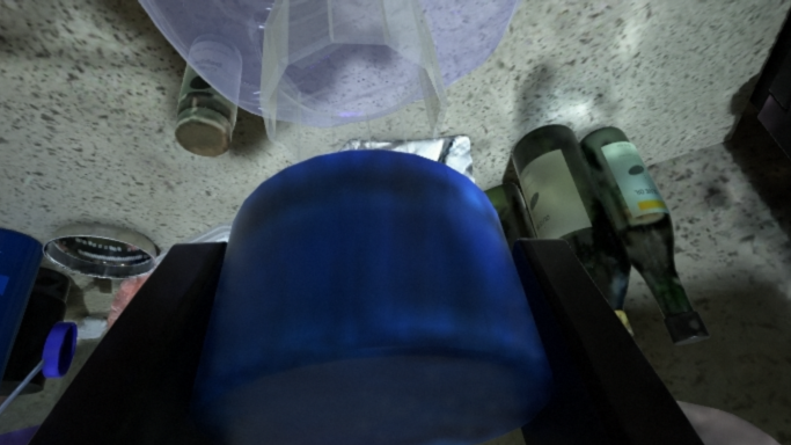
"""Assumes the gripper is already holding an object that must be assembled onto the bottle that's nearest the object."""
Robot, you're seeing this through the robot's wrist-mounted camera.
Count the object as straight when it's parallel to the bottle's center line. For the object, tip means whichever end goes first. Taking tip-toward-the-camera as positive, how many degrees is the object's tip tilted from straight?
-10.3 degrees

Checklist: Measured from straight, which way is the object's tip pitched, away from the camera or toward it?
The tip is pitched 10.3° away from the camera.

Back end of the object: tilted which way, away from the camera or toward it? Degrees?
Toward the camera, 10.3°

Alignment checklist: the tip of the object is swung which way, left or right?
right
